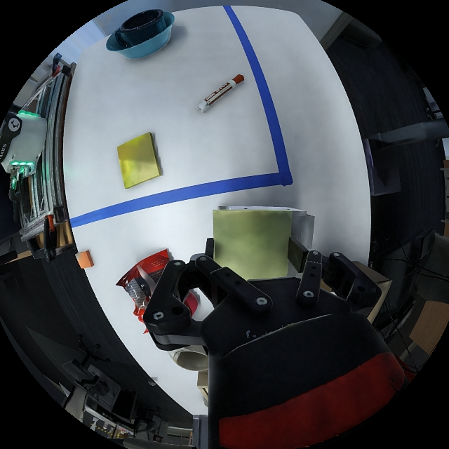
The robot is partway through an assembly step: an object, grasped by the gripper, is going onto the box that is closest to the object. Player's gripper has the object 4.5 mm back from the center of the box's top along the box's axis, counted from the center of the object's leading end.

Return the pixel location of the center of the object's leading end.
(252, 246)

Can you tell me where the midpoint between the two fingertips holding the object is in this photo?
(250, 242)

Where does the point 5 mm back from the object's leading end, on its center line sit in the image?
(252, 248)

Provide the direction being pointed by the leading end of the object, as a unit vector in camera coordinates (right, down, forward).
[-0.03, -0.17, 0.98]

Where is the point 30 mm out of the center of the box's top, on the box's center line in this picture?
(277, 276)

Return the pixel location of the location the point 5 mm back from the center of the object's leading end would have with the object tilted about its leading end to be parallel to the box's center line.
(252, 248)

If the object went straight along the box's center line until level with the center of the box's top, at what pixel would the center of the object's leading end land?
(251, 245)

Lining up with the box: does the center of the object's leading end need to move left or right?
right

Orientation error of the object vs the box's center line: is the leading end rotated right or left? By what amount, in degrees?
1° right

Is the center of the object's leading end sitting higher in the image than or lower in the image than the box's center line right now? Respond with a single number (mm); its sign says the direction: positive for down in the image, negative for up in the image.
-22.7

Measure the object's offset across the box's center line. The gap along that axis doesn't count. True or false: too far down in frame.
False
